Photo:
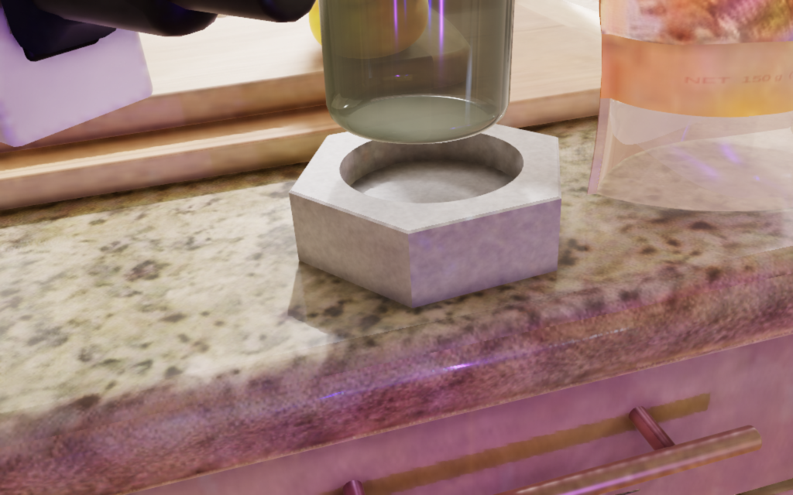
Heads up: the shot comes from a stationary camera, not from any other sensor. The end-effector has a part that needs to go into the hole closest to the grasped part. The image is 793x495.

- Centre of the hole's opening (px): (430, 162)
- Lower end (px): (417, 118)
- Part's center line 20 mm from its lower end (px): (417, 66)
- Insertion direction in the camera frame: [0.06, 0.86, 0.50]
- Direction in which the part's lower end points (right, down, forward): [0.03, 0.87, 0.48]
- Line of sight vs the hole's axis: 67 degrees
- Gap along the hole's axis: 16.9 mm
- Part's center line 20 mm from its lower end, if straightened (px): (415, 66)
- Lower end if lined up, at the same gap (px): (429, 120)
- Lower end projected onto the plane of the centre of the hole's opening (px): (419, 159)

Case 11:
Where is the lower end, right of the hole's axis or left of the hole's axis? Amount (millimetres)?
4.3 mm left

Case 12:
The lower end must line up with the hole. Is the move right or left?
Right

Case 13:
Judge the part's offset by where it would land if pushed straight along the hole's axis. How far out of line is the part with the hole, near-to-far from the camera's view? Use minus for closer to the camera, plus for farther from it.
+3.5 mm

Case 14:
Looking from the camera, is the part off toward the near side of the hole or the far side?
Far side

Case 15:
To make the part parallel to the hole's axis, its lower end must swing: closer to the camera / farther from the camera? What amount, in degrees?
1 degree farther

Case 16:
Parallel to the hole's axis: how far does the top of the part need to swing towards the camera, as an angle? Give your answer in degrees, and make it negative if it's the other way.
1

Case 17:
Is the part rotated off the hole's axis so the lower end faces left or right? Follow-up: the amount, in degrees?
2 degrees left

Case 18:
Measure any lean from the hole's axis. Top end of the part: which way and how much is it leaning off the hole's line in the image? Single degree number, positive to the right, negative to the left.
2°
